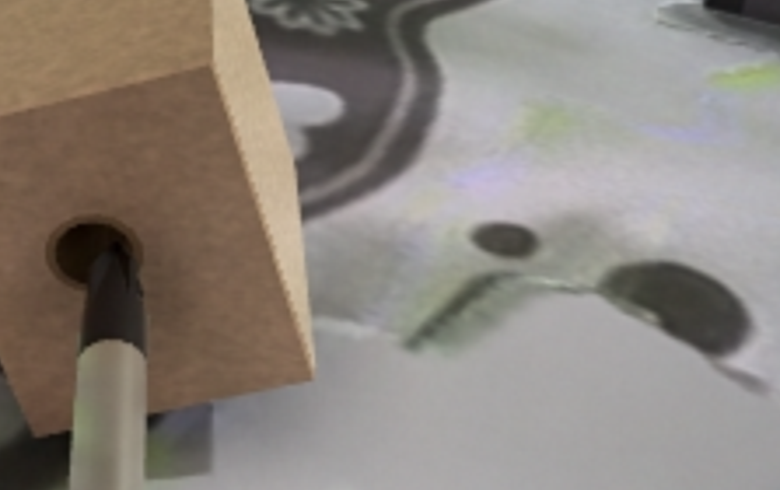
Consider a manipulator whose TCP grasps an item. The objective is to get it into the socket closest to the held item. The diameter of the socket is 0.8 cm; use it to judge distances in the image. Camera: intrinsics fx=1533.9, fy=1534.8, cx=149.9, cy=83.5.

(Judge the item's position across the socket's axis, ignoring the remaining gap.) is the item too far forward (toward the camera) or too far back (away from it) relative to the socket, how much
too far forward, 1.7 mm
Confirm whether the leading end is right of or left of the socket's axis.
Right
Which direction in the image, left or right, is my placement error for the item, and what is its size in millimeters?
Right, 2.2 mm
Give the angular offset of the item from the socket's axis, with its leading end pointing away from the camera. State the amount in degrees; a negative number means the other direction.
0
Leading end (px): (117, 247)
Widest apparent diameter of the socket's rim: 79 px
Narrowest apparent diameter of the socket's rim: 62 px
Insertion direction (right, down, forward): [0.02, -0.53, 0.85]
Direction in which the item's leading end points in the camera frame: [0.01, -0.53, 0.85]
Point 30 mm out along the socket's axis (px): (75, 479)
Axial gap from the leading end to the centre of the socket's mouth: 0.7 mm
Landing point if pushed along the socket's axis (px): (117, 242)
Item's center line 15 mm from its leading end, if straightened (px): (110, 350)
